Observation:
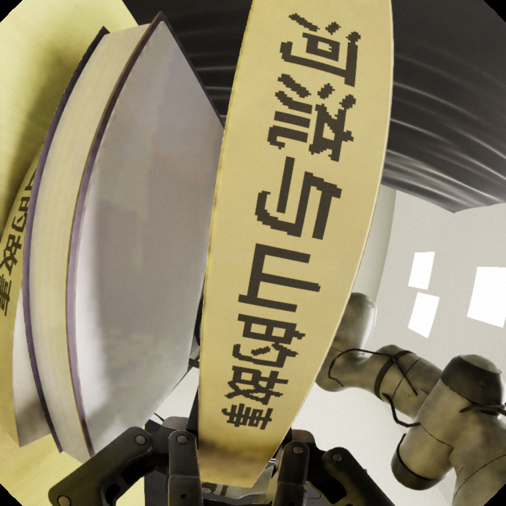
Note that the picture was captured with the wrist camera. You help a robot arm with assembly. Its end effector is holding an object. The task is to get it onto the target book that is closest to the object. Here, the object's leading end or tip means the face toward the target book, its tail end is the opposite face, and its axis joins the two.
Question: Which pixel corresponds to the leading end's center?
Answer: [234, 269]
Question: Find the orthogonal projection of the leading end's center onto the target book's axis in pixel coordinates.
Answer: [225, 299]
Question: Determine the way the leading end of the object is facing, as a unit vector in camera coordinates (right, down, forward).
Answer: [-0.98, -0.17, 0.01]
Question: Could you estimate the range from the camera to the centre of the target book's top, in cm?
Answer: 15.4 cm
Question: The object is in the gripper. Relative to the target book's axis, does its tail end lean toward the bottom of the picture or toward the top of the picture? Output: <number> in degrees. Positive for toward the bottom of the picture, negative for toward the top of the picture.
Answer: -5
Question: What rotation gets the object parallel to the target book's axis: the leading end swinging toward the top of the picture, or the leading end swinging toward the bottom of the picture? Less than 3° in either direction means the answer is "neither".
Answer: up
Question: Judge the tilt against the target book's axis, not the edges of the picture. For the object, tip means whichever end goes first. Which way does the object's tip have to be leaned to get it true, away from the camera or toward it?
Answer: Away
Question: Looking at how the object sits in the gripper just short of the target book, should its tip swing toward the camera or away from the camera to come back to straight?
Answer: Its tip should swing 5° away from the camera.
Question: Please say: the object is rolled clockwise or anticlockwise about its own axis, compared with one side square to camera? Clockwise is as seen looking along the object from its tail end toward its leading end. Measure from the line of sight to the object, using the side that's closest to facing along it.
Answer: anticlockwise
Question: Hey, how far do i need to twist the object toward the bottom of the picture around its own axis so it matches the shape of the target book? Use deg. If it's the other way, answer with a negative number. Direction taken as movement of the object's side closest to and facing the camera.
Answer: -14
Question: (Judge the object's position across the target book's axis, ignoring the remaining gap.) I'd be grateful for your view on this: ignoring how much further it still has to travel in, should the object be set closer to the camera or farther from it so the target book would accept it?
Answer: closer
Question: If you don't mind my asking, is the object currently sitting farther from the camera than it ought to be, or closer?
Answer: farther
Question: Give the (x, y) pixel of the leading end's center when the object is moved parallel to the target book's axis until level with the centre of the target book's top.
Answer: [179, 254]
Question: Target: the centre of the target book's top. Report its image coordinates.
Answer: [168, 281]
